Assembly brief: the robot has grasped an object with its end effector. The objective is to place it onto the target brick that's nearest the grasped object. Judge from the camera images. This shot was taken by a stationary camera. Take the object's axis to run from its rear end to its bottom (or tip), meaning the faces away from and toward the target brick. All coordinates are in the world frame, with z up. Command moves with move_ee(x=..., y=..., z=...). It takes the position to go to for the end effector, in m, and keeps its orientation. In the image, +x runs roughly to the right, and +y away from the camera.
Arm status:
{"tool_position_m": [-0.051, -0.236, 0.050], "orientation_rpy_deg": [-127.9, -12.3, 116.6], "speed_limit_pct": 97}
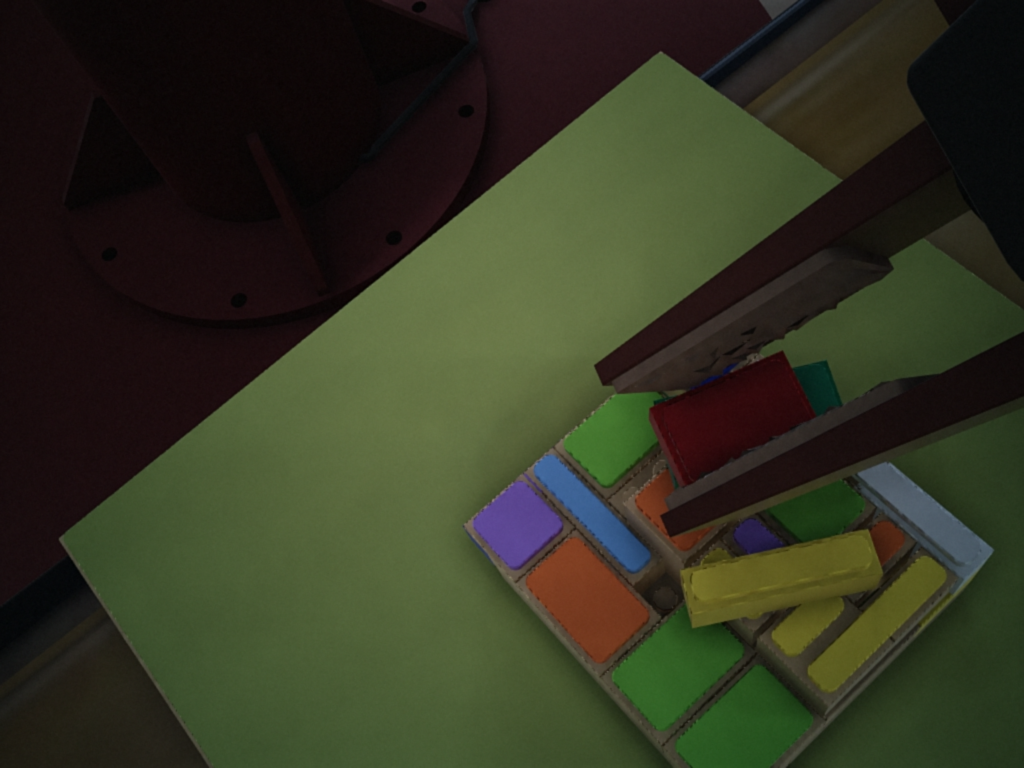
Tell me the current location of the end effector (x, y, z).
[-0.051, -0.236, 0.050]
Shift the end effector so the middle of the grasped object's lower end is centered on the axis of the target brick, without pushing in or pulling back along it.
move_ee(x=-0.048, y=-0.230, z=0.050)
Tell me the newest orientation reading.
[-127.9, -12.3, 116.6]
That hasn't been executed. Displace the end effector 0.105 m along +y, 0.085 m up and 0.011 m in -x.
move_ee(x=-0.062, y=-0.131, z=0.135)
